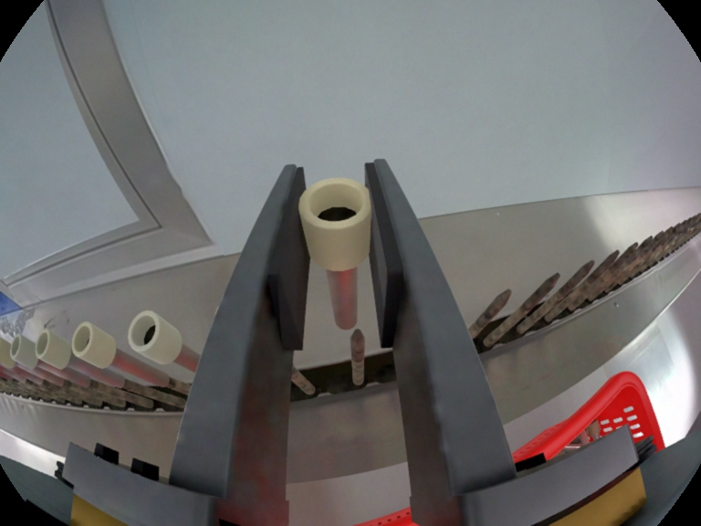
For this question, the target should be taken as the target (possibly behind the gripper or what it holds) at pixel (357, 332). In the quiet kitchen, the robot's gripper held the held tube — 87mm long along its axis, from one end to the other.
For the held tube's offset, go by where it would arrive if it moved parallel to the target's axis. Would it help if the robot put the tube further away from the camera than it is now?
No
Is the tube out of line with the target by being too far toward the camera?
No
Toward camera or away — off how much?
5.5 mm away from the camera.
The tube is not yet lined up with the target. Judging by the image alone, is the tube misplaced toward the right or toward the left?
Toward the left
